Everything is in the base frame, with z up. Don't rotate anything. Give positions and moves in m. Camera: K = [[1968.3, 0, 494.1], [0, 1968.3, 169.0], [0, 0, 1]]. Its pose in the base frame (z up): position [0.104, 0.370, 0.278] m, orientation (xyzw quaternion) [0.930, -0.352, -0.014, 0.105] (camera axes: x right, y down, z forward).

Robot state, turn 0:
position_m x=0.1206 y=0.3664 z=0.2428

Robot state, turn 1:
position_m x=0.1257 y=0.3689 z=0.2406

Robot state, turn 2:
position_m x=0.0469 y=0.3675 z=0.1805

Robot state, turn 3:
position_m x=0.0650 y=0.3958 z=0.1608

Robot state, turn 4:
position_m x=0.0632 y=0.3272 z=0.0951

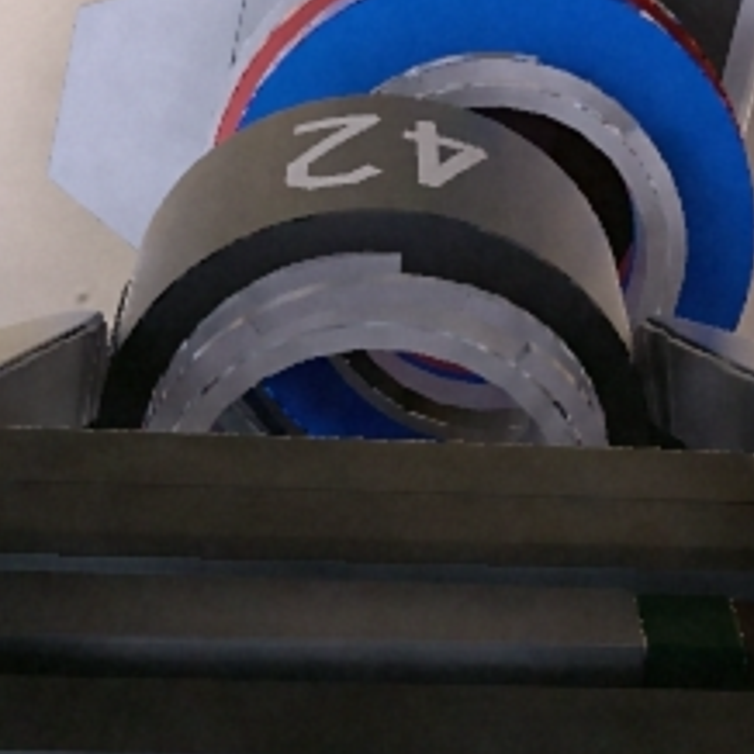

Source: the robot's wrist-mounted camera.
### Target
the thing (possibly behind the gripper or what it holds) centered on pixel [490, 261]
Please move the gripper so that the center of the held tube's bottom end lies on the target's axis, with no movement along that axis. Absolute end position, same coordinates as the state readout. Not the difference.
x=0.0749 y=0.3222 z=0.0951

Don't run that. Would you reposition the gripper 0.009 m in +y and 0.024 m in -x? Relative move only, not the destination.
x=-0.0240 y=0.0090 z=0.0000

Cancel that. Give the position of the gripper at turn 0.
x=0.1206 y=0.3664 z=0.2428

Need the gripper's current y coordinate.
0.3272
